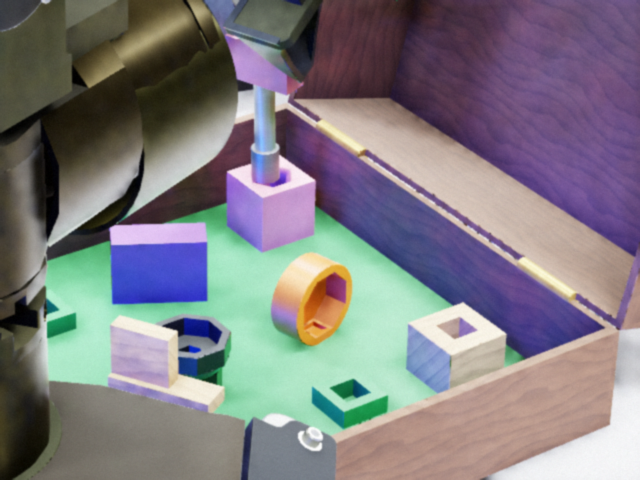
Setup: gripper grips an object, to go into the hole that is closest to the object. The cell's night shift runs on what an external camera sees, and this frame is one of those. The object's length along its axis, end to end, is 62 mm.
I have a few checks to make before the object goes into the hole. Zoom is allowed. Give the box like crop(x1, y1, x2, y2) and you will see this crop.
crop(180, 80, 320, 220)
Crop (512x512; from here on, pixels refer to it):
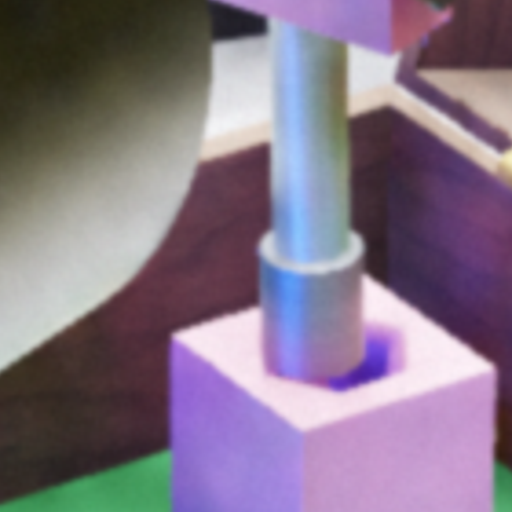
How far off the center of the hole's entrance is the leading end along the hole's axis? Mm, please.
1 mm
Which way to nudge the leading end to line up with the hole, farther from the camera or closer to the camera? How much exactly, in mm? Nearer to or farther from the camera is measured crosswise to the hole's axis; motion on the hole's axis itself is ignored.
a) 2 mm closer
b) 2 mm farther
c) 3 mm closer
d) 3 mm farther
d
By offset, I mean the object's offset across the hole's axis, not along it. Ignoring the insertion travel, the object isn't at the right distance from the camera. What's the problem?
It's too close to the camera.
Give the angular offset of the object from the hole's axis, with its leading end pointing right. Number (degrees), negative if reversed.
1
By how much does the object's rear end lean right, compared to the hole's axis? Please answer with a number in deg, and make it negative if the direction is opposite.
-1
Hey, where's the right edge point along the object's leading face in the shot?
(364, 355)
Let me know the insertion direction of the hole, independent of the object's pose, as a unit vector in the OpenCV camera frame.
[-0.02, 0.86, 0.51]
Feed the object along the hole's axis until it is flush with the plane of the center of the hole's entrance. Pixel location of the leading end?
(312, 363)
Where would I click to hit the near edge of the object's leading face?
(312, 381)
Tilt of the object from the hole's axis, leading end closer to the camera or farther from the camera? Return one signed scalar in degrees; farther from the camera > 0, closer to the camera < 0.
1
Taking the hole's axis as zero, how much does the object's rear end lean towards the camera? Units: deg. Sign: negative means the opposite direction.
1
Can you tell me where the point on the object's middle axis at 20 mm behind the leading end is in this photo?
(310, 196)
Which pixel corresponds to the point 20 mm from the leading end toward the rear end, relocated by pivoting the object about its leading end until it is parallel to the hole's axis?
(314, 194)
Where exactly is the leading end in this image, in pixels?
(312, 355)
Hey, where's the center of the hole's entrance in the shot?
(333, 350)
